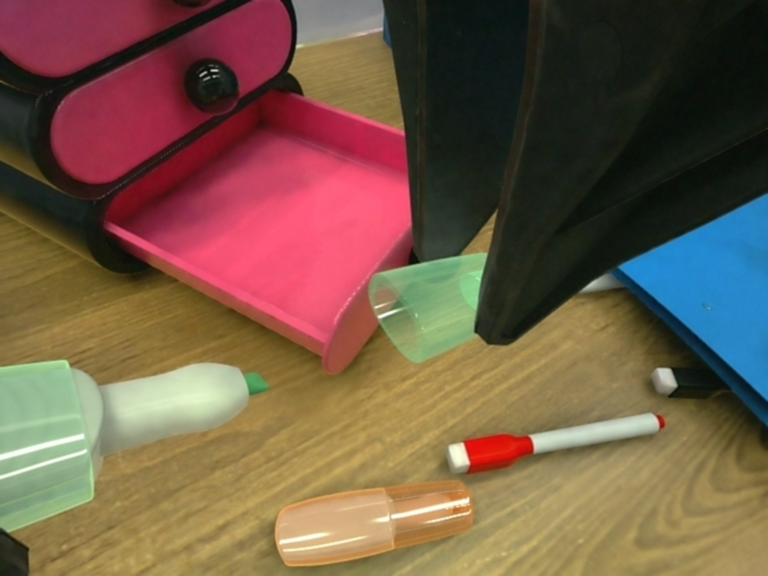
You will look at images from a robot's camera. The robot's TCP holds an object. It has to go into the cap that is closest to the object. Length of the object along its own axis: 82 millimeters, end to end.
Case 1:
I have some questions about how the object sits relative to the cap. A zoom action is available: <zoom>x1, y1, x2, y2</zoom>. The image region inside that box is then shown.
<zoom>0, 90, 460, 550</zoom>
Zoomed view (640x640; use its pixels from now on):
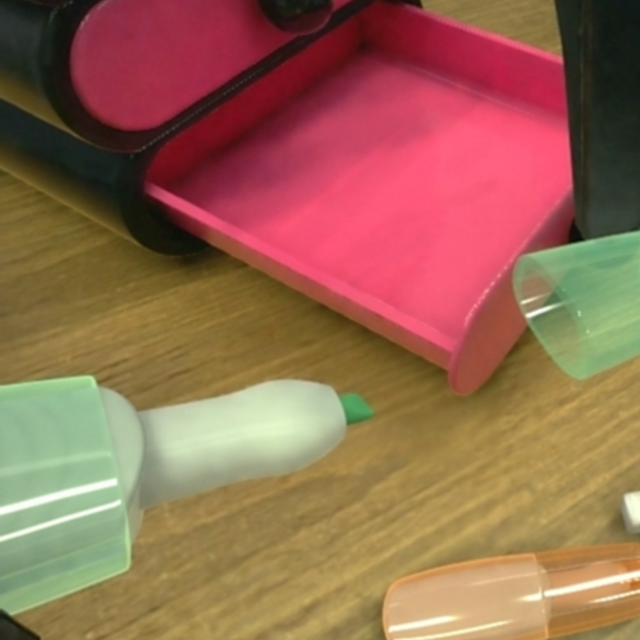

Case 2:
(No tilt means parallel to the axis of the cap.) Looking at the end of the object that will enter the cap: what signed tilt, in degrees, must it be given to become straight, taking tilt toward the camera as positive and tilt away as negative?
8.7°

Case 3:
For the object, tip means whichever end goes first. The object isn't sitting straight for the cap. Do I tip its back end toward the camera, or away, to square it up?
Away

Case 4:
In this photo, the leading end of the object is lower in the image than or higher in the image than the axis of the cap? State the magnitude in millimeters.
Lower, 4.3 mm

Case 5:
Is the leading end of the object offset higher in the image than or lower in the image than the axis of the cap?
Lower
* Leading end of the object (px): (369, 404)
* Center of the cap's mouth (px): (549, 316)
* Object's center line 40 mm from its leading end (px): (43, 483)
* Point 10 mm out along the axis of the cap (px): (499, 332)
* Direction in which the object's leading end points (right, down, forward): [0.78, -0.11, 0.61]
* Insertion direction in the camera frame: [0.84, -0.24, 0.49]
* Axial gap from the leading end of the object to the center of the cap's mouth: 33.5 mm
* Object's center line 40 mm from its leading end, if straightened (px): (53, 514)
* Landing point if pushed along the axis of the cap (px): (555, 340)
